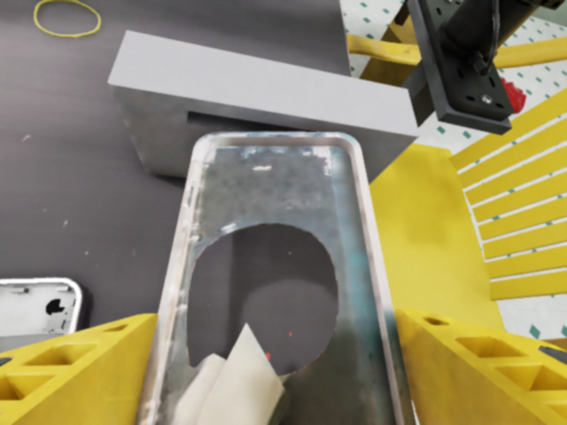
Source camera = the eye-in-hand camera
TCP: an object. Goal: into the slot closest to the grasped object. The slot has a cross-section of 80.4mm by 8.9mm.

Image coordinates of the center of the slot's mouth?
[267, 129]
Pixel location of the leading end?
[277, 137]
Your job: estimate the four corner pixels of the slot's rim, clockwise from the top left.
[184, 110], [343, 135], [336, 146], [186, 123]
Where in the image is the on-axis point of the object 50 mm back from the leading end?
[277, 225]
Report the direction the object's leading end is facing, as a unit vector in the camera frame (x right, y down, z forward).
[-0.01, -0.87, 0.50]
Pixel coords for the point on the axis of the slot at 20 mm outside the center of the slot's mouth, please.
[266, 162]
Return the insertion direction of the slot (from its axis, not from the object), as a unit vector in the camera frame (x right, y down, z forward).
[0.00, -0.91, 0.41]
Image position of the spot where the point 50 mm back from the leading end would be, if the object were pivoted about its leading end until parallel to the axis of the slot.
[277, 230]
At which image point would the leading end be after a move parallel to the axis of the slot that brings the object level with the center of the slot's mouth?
[277, 129]
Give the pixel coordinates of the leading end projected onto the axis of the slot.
[267, 137]
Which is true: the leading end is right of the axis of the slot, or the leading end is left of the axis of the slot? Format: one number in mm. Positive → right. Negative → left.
+5.5
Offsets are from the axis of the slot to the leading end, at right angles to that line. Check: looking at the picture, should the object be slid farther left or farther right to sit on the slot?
Farther left
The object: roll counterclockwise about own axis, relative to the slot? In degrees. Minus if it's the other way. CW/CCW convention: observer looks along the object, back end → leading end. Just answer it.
+12
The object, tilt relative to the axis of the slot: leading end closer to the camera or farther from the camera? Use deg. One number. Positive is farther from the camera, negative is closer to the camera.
+6
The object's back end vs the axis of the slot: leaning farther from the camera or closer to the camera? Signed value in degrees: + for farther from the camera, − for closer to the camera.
-6
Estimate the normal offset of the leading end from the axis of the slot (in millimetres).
5.5 mm
